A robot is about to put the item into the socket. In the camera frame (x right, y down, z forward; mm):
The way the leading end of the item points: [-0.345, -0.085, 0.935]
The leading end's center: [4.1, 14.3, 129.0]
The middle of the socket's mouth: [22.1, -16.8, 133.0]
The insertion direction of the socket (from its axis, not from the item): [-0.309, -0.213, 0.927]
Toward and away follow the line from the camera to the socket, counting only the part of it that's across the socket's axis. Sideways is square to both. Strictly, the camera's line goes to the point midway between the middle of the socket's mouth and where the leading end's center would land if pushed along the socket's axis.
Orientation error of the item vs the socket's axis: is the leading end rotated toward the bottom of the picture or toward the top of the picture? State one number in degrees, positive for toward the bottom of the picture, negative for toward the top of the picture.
7
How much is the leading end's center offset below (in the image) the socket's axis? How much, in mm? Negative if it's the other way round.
35.6
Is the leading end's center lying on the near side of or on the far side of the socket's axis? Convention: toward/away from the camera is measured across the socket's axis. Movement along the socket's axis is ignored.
near side
